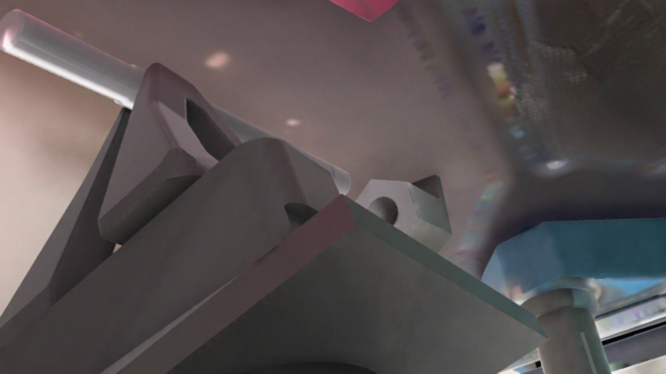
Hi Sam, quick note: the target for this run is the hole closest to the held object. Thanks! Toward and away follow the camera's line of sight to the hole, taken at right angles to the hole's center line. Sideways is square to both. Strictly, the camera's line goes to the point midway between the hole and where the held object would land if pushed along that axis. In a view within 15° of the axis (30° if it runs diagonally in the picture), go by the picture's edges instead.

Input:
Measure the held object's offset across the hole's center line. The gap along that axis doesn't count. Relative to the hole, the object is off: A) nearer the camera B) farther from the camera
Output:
B

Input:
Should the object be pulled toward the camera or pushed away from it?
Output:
pulled

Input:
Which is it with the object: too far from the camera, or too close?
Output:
Too far from the camera, 7 mm.

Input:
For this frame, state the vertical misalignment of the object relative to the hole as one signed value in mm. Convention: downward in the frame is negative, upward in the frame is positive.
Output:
+3 mm

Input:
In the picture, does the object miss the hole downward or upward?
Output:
It misses upward in the picture.
